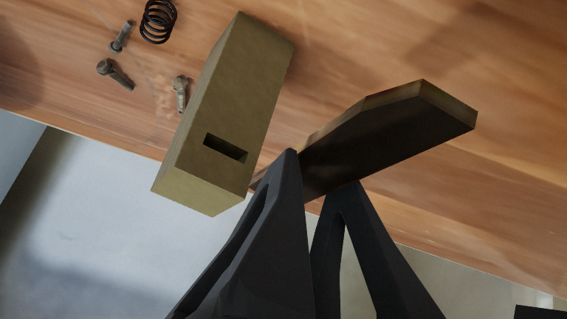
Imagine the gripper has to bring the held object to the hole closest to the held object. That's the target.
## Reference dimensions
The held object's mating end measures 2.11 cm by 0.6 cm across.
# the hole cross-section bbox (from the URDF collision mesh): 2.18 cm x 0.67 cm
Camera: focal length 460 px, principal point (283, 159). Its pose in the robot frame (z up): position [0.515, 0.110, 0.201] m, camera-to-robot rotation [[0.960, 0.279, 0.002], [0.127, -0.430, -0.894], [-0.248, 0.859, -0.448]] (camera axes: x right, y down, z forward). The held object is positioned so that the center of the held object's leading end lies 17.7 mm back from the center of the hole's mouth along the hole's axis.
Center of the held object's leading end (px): (269, 193)
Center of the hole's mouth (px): (226, 148)
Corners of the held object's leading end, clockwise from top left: (252, 175), (291, 200), (287, 211), (247, 187)
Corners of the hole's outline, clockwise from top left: (207, 131), (248, 152), (244, 164), (202, 144)
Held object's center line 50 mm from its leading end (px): (335, 157)
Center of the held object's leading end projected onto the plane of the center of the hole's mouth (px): (252, 202)
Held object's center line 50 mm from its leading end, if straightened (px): (337, 159)
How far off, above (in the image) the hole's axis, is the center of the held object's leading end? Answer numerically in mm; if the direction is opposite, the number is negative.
-24.2
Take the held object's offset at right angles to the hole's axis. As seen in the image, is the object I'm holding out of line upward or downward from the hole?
downward
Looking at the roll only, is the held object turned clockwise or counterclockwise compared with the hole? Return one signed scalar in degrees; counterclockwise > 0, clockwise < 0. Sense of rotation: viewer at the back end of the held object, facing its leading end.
-7
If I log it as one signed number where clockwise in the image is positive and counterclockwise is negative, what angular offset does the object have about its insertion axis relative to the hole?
7°
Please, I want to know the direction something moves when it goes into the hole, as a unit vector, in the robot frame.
[-0.37, -0.93, 0.00]
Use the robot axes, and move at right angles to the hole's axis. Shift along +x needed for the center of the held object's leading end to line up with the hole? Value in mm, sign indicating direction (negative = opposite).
-18.8
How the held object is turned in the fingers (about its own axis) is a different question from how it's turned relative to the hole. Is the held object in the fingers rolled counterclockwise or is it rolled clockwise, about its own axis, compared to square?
Clockwise
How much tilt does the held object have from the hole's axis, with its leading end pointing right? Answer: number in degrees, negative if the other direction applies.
+1
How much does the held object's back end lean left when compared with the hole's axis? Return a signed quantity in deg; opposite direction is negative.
+1
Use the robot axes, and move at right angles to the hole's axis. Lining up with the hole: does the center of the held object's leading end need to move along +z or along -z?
-z
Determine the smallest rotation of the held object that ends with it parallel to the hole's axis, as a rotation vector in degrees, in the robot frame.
[0, 0, -1]
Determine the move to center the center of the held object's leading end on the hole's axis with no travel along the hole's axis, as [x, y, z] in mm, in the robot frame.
[-18.8, 7.6, -19.3]
